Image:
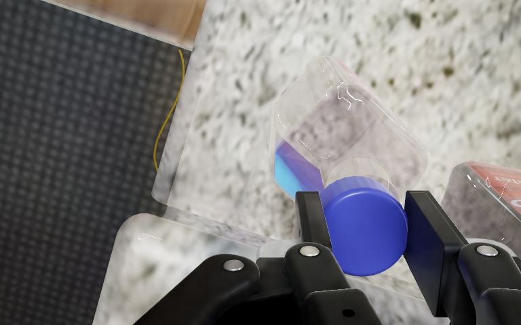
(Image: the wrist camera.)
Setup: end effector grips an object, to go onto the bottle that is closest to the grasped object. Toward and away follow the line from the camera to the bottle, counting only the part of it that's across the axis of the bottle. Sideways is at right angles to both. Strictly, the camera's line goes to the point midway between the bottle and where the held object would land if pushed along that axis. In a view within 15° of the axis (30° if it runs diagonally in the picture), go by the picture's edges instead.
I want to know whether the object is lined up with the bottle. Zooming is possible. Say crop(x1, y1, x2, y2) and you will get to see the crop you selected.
crop(230, 145, 410, 325)
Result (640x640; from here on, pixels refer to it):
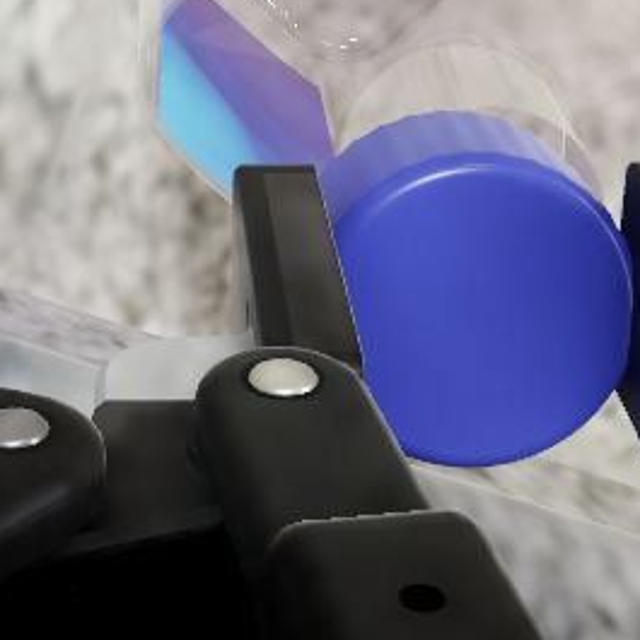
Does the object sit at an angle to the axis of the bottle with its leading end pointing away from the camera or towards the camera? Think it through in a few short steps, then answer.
Leading end at [445, 263]
10 mm back along its center line: [463, 294]
If it were straight, that would be at [459, 307]
The difference has a component of 10.4 px towards the camera
At about 9.72 px/mm, that's 10.4 / 9.72 = 1.1 mm
Its rear end leans asin(1.1 / 10) = 6° that way, so its leading end points away from the camera
Answer: Away
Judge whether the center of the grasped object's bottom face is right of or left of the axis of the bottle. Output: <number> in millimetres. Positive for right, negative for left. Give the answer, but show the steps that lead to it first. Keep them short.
Leading end at [445, 263], bottle at [480, 221]
Gap along the axis ≈ 11.9 mm
Pushed straight on, it lands at [429, 216]
Its miss has a component of 45.7 px left
Scale that way ≈ 9.67 px/mm
Offset = 45.7 / 9.67 = 4.7 mm
Answer: -4.7
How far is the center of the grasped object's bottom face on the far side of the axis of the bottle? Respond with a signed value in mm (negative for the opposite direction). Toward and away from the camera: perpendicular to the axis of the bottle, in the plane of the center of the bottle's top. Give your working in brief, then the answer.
Leading end at [445, 263], bottle at [480, 221]
Gap along the axis ≈ 11.9 mm
Pushed straight on, it lands at [429, 216]
Its miss has a component of 21.3 px towards the camera
Scale that way ≈ 8.79 px/mm
Offset = 21.3 / 8.79 = 2.4 mm
Answer: -2.4
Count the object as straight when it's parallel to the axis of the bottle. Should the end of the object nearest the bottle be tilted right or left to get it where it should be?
right
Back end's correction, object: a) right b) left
b
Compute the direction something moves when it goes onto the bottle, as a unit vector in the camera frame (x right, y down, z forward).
[0.03, -0.31, 0.95]
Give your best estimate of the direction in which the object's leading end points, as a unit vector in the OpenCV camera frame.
[0.01, -0.19, 0.98]
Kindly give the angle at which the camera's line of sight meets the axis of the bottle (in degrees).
25
